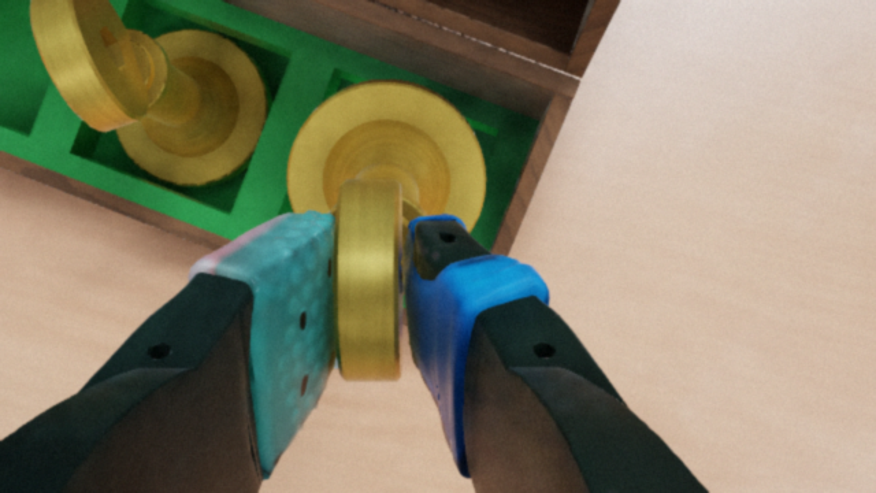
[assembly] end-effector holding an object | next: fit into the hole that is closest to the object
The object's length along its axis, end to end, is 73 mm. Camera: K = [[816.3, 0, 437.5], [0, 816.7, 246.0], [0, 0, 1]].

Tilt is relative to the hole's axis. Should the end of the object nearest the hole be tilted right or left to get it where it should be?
right
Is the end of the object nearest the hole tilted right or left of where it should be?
left
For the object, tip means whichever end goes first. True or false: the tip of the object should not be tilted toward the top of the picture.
True
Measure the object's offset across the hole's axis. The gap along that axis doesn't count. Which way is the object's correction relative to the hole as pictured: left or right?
Left
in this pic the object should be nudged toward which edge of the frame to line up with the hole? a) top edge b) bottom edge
a
